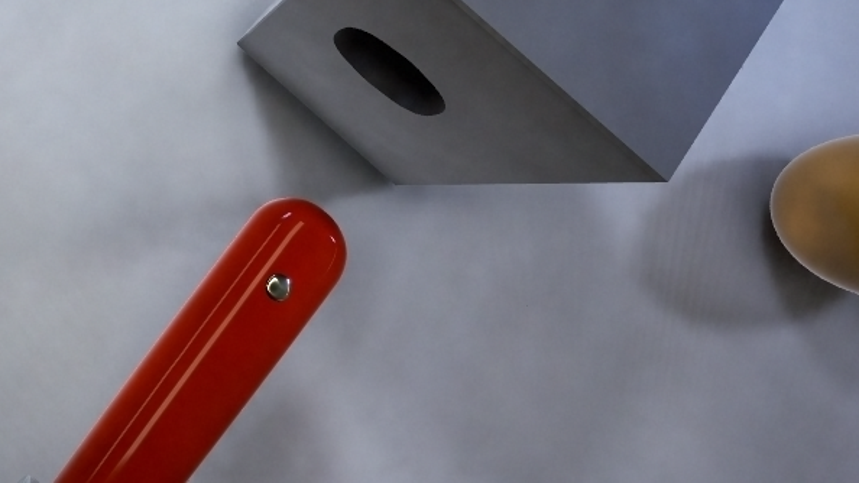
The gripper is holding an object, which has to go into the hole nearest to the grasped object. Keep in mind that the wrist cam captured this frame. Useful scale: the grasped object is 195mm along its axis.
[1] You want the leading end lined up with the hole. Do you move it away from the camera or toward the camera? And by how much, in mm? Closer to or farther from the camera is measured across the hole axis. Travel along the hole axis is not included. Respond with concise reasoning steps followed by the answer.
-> Leading end at [322, 210], hole at [387, 72]
Gap along the axis ≈ 28.7 mm
Pushed straight in, it lands at [410, 97]
Its miss has a component of 7.4 px away from the camera
Scale that way ≈ 2.08 px/mm
Offset = 7.4 / 2.08 = 3.6 mm
Final answer: 3.6 mm toward
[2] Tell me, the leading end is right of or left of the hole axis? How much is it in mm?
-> 6.4 mm right
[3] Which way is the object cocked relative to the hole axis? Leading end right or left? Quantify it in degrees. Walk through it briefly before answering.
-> Leading end at [322, 210]
50 mm back along its center line: [148, 439]
If it were straight, that would be at [146, 437]
The difference has a component of 2.9 px right
At about 6.18 px/mm, that's 2.9 / 6.18 = 0.5 mm
Its tail end leans asin(0.5 / 50) = 1° that way, so its leading end points left
Final answer: 1° left
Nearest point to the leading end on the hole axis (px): [297, 185]
